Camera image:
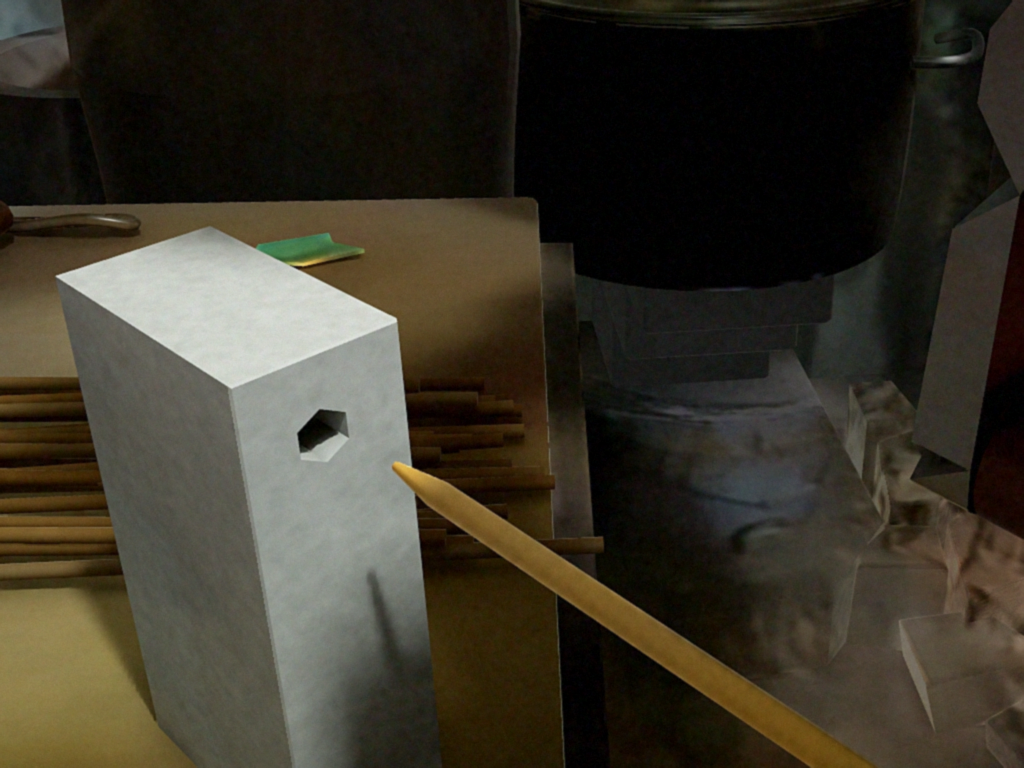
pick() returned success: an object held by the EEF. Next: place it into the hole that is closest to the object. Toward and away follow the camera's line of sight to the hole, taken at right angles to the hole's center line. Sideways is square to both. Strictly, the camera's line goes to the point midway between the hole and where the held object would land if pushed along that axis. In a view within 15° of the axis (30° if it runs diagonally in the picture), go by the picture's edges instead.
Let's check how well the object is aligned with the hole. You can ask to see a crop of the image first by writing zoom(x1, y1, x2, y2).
zoom(250, 310, 530, 590)
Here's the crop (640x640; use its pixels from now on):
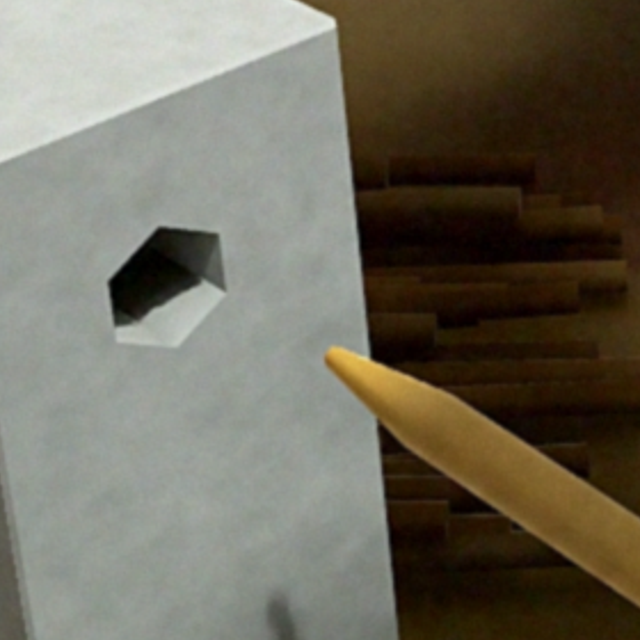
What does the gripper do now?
Swing the object's back end 4° towards the camera, pivoting on its leading end. Move the object 2 mm down in the image. Then slide it straight in.
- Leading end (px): (332, 356)
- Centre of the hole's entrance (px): (168, 287)
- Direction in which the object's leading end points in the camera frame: [-0.67, -0.38, 0.63]
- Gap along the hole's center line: 15 mm
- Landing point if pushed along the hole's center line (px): (196, 272)
